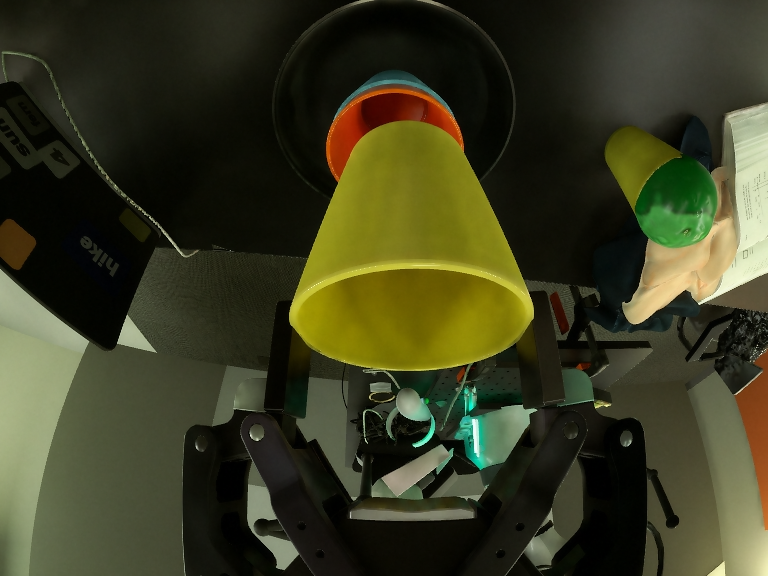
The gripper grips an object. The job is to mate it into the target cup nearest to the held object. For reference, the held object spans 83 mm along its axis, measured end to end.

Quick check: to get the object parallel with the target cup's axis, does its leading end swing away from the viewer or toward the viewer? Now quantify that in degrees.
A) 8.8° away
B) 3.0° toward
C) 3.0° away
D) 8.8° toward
A
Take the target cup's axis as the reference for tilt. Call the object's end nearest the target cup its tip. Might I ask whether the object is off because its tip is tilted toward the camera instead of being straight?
Yes
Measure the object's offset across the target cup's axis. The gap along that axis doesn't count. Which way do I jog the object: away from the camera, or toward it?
away
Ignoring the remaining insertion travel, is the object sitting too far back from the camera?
No.
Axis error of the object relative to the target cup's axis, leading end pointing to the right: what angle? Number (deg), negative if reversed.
0.6
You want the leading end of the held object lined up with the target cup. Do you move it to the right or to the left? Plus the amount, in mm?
6.0 mm left
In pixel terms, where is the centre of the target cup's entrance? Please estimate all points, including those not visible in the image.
[395, 153]
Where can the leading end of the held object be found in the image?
[407, 168]
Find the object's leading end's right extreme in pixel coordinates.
[464, 168]
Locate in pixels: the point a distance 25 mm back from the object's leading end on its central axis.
[408, 205]
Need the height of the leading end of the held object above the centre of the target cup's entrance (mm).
32.4
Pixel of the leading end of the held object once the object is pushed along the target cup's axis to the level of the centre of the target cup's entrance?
[405, 140]
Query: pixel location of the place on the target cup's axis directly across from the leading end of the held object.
[395, 183]
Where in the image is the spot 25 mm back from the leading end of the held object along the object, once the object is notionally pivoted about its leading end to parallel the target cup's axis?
[409, 198]
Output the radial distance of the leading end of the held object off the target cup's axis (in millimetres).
10.1
